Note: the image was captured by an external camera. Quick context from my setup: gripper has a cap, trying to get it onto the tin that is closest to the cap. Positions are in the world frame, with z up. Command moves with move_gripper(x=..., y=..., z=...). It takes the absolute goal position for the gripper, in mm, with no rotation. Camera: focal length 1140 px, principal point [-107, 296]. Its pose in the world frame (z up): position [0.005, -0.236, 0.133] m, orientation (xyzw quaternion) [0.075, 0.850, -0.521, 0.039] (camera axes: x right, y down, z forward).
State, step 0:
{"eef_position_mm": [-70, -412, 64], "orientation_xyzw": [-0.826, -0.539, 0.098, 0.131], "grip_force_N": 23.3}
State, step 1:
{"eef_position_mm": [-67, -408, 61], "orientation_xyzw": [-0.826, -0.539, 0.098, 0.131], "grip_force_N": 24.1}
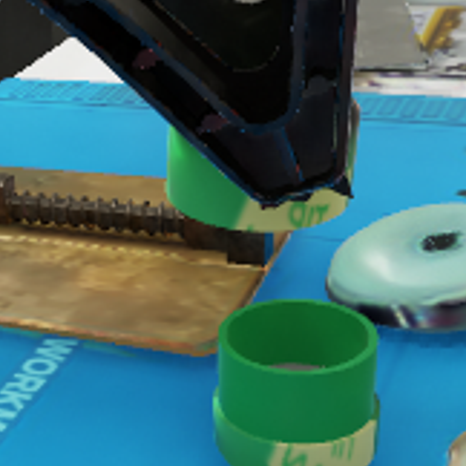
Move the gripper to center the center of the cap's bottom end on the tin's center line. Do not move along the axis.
move_gripper(x=-71, y=-400, z=61)
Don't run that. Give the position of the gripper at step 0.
[-70, -412, 64]
